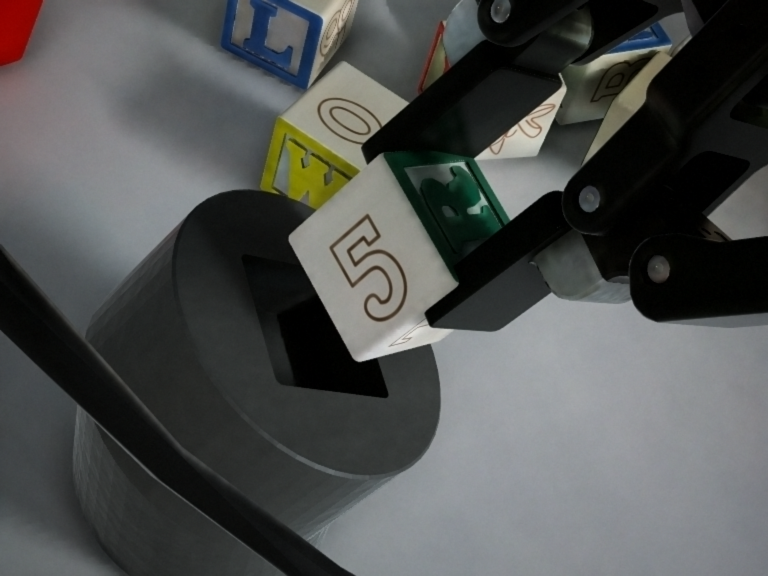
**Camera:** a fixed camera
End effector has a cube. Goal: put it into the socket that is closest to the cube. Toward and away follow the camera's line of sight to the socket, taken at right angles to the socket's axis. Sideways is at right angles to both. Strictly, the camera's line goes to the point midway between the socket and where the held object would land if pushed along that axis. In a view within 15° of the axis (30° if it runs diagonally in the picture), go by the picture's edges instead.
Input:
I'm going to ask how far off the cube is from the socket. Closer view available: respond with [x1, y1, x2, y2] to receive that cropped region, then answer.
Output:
[160, 50, 560, 450]
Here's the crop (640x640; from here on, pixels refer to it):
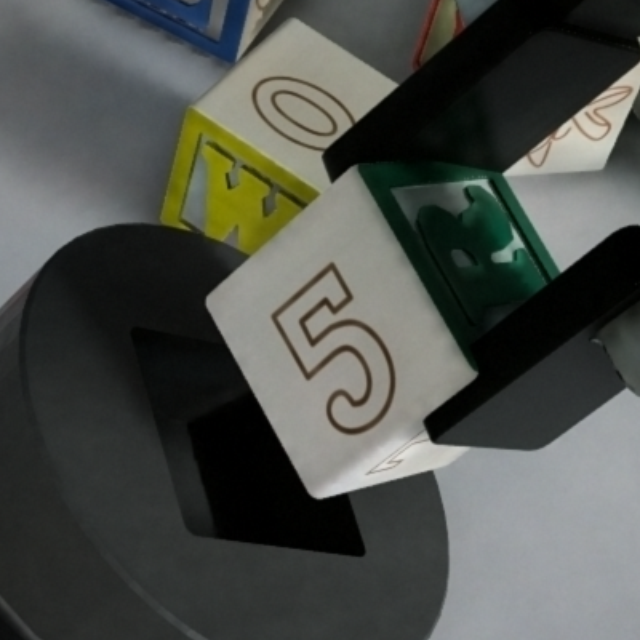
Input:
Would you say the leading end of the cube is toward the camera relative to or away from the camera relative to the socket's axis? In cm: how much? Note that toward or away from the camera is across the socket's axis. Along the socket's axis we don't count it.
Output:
Away, 0.33 cm
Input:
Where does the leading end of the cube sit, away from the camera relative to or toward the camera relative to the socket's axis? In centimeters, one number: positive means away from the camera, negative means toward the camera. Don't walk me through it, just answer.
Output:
+0.33
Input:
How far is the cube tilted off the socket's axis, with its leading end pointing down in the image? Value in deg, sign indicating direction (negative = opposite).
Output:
-1
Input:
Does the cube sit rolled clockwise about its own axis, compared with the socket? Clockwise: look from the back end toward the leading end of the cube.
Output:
No
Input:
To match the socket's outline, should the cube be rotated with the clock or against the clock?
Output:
with
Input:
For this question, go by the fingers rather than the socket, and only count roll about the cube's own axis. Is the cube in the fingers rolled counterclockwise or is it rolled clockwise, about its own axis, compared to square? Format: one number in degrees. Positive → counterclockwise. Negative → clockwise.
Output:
+13
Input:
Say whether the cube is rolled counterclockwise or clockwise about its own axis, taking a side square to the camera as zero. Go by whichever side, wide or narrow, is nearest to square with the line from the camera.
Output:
Clockwise
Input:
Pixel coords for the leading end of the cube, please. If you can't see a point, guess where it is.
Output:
(327,385)
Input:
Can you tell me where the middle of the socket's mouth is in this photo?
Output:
(249,442)
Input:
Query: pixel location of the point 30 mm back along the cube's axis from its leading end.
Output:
(481,261)
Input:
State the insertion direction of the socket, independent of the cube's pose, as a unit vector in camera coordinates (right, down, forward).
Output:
[-0.63, 0.53, 0.56]
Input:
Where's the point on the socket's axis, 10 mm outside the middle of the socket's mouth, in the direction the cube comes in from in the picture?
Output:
(295,403)
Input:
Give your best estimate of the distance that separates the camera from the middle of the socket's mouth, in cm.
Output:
30.5 cm
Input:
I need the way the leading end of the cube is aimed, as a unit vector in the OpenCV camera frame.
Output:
[-0.64, 0.51, 0.57]
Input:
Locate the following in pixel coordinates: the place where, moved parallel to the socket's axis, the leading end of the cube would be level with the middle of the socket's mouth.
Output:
(264,437)
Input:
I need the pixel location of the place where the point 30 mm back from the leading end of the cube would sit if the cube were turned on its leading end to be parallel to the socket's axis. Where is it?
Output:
(479,257)
